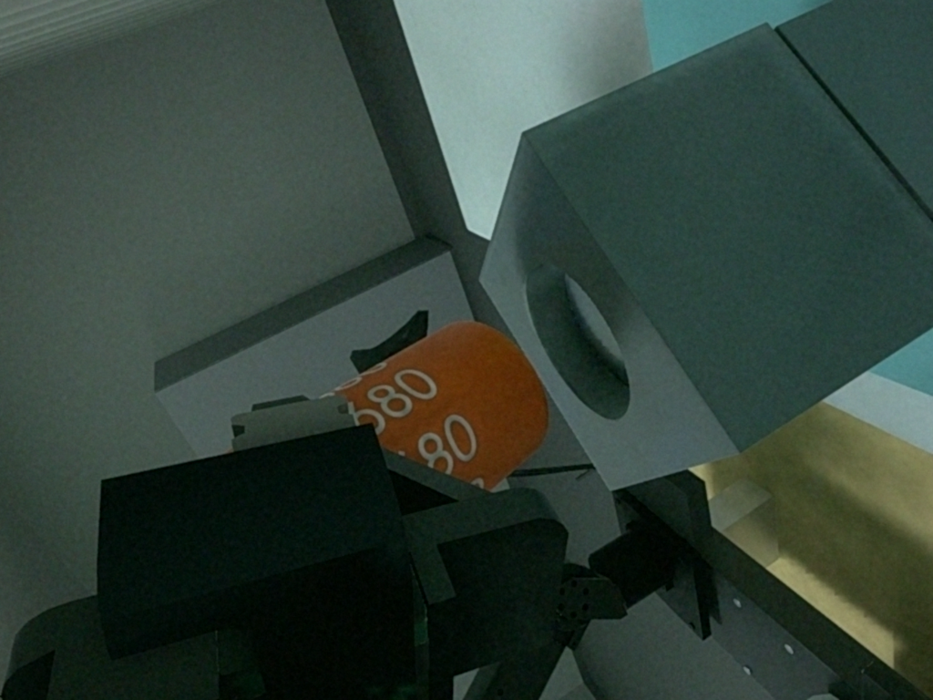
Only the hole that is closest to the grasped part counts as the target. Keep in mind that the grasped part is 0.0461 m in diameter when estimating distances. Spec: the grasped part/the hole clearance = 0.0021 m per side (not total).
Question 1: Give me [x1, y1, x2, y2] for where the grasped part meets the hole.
[340, 160, 750, 570]
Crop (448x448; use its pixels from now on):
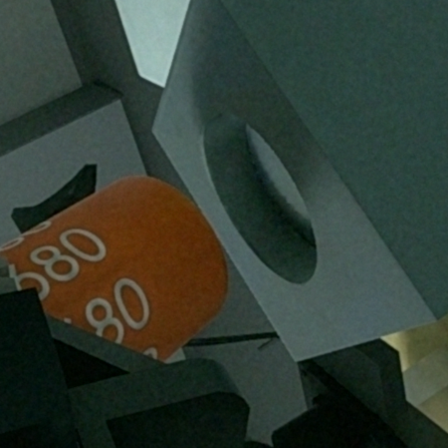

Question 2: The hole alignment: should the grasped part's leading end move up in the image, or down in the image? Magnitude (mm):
0 mm

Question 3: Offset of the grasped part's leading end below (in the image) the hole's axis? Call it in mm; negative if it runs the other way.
0

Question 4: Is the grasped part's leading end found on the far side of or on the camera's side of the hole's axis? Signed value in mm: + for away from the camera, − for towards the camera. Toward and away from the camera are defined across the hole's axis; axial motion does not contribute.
11

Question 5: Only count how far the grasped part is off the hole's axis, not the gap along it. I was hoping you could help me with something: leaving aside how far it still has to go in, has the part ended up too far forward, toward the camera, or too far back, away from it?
back

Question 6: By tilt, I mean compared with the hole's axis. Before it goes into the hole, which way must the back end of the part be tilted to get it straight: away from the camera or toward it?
The back end must be tilted 26° away from the camera.

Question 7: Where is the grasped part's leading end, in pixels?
(160, 252)

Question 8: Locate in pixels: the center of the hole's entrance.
(255, 199)

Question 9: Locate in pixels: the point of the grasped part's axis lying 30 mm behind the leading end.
(84, 306)

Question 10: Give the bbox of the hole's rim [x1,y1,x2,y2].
[203, 113, 317, 283]

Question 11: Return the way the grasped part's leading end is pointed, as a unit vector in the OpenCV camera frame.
[0.65, -0.40, 0.64]

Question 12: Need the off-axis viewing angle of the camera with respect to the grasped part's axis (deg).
50°

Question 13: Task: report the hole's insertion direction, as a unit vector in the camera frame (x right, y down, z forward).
[0.86, -0.45, 0.24]

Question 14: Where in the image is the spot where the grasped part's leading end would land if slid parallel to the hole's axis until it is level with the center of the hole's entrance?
(243, 206)
